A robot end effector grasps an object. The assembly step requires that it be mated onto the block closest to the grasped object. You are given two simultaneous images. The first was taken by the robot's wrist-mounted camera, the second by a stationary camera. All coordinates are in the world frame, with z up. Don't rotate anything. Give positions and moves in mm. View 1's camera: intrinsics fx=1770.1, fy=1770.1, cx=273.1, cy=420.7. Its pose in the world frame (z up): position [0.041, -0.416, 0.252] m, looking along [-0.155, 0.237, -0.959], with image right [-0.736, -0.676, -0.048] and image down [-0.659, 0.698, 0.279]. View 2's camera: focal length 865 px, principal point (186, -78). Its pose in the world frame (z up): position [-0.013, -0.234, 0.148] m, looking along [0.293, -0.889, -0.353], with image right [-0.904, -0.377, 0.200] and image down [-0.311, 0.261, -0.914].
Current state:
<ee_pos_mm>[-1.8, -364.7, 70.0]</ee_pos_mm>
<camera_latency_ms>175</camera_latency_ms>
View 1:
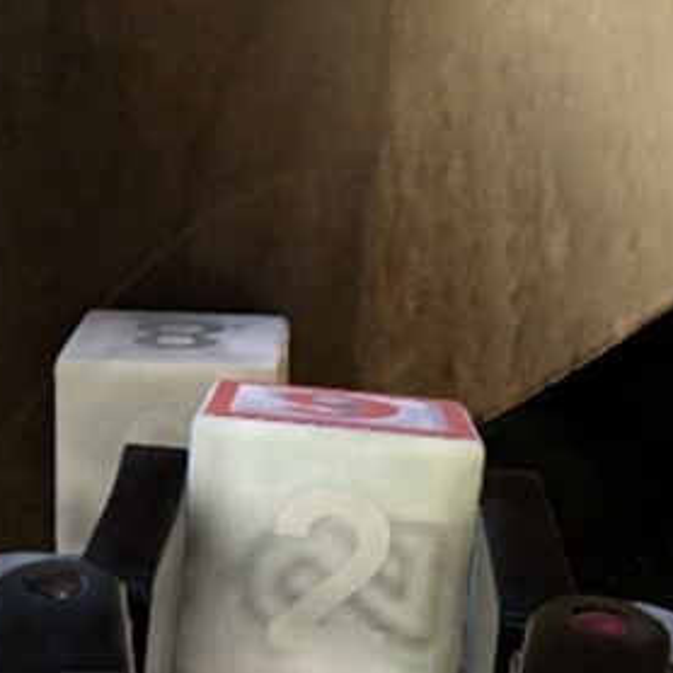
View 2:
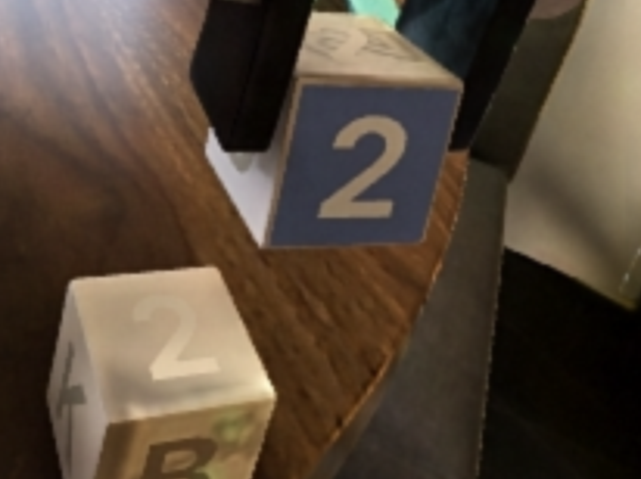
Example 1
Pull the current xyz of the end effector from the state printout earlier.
[-1.8, -364.7, 70.0]

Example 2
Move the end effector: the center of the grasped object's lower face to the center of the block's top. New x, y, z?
[12.3, -347.9, 45.2]
